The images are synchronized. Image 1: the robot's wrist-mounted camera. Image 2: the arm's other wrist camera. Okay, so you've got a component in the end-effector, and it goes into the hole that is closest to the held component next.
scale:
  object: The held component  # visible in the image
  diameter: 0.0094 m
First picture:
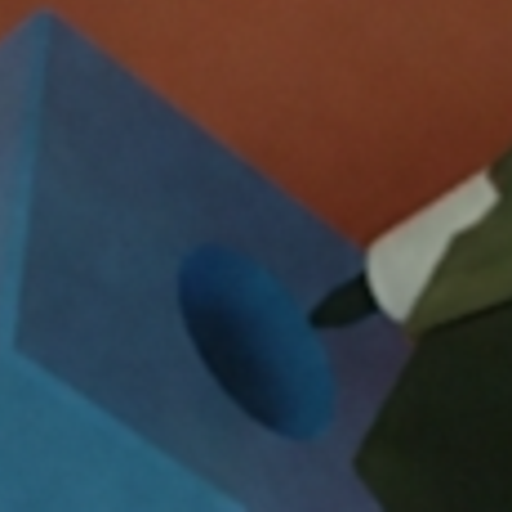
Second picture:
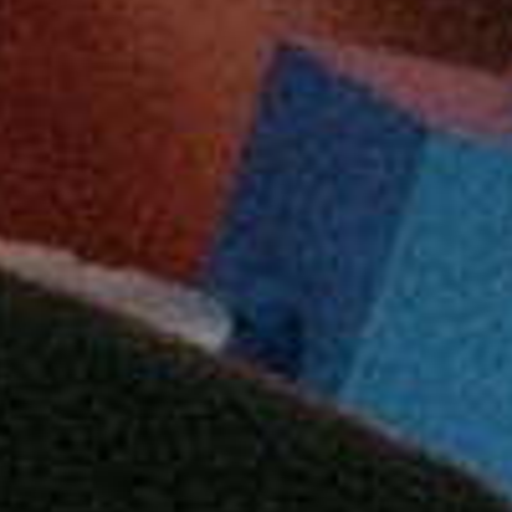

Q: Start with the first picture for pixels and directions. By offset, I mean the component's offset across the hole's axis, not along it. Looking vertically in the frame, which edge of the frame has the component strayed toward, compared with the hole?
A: The bottom edge

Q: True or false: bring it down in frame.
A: False

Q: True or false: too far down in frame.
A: True

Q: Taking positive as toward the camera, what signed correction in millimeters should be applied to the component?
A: +1.6 mm

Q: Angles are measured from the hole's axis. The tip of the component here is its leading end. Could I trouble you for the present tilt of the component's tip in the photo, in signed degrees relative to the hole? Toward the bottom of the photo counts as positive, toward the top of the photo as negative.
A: -12°

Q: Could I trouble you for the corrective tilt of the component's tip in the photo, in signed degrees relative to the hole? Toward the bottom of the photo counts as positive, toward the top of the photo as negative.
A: +12°

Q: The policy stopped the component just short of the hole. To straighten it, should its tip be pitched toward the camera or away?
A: Its tip should be pitched toward the camera.

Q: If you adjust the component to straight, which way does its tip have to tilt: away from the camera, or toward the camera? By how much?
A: Toward the camera, 5 degrees

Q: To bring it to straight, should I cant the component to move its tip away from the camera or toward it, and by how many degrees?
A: Tip toward the camera, 5°
